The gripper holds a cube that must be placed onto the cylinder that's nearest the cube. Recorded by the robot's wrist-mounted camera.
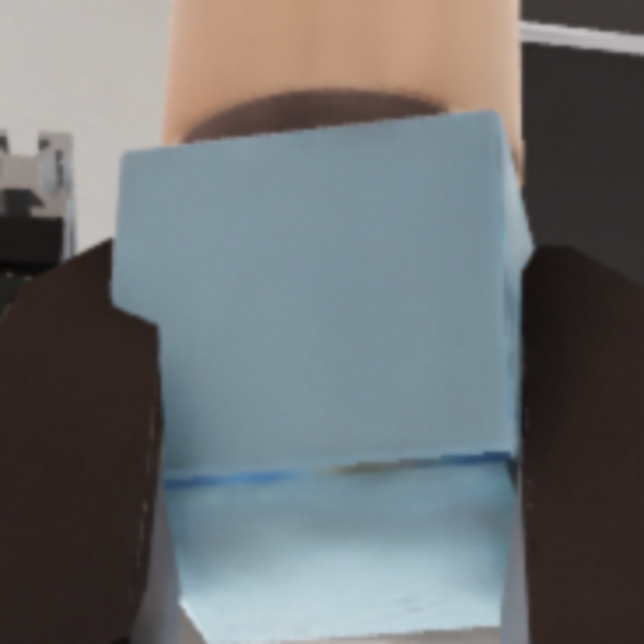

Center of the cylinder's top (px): [340, 191]
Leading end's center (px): [346, 233]
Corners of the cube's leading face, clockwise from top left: [116, 145], [500, 102], [550, 310], [218, 341]
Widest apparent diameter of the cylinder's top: 366 px
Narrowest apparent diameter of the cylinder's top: 195 px
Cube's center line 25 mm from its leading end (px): [342, 518]
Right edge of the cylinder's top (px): [524, 195]
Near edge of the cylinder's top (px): [342, 84]
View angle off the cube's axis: 57°
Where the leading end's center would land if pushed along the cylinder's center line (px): [347, 196]
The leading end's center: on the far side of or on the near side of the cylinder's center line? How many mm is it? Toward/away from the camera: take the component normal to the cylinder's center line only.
Far side, 0.8 mm
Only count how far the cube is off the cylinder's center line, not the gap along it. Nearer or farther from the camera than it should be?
farther
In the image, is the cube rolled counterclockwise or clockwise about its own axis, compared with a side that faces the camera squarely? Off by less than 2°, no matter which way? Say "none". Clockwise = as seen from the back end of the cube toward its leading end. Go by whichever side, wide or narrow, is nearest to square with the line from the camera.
Counterclockwise
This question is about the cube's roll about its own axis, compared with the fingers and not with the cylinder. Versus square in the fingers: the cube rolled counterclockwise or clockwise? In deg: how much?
Counterclockwise, 12°
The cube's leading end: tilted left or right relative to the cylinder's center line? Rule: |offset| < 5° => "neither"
neither
